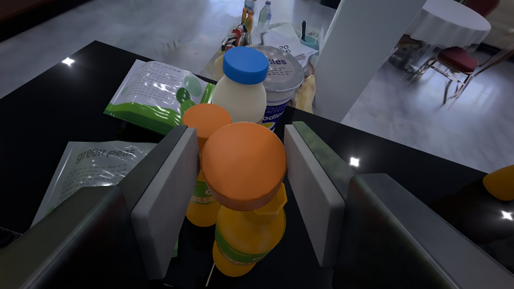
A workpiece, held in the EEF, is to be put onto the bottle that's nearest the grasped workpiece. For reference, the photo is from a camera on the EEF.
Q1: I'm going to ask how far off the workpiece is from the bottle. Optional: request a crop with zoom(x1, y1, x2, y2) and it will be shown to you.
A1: zoom(140, 109, 320, 289)
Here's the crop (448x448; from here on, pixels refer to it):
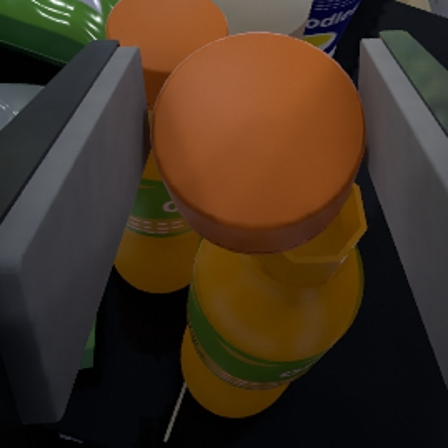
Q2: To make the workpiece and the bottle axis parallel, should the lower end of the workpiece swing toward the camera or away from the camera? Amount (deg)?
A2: 13° toward
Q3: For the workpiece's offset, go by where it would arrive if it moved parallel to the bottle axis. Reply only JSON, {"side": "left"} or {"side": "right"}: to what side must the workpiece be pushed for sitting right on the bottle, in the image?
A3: {"side": "right"}
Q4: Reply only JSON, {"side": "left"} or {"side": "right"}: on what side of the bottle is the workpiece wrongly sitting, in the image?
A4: {"side": "left"}
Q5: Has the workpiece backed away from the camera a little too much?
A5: No
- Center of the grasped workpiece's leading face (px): [260, 160]
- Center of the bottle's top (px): [310, 207]
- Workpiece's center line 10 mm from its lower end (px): [259, 139]
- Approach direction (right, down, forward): [-0.19, 0.60, 0.78]
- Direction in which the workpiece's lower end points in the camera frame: [-0.04, 0.45, 0.89]
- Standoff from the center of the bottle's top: 29.2 mm
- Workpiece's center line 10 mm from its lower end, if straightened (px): [269, 129]
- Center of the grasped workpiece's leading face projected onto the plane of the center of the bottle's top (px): [240, 228]
